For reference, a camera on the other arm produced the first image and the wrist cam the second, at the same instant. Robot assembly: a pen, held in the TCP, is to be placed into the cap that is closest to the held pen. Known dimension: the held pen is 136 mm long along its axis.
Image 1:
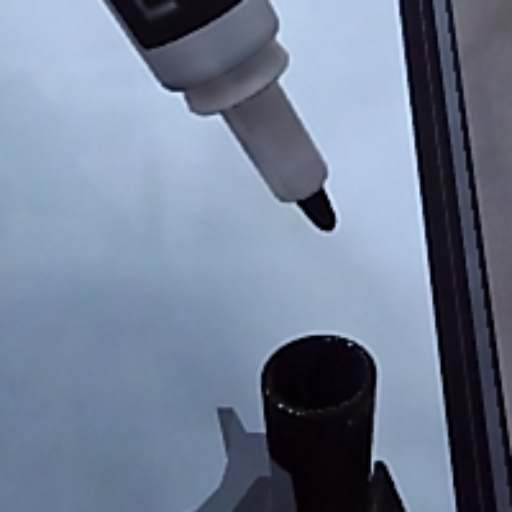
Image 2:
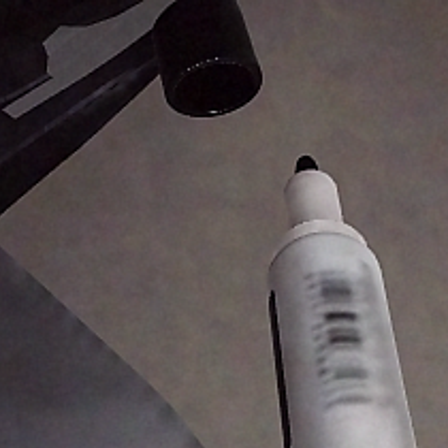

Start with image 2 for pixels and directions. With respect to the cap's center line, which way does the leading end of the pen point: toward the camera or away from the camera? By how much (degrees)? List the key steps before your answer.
If it were straight, the pen would be seen about 61° from end-on
It's seen about 34° from end-on
Its rear end leans 61 - 34 = 27° toward the camera, so its leading end points away from the camera
Answer: 27° away
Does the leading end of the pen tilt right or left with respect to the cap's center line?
Right
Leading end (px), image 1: (331, 229)
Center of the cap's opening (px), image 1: (319, 371)
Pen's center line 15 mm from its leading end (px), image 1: (273, 136)
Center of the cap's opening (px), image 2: (214, 89)
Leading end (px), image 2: (305, 159)
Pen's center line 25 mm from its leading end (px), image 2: (322, 269)
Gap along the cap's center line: 14.6 mm
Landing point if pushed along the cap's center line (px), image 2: (279, 72)
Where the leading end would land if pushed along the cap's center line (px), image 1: (331, 321)
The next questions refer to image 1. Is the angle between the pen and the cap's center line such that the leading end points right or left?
Right
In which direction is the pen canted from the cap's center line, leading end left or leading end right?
Right
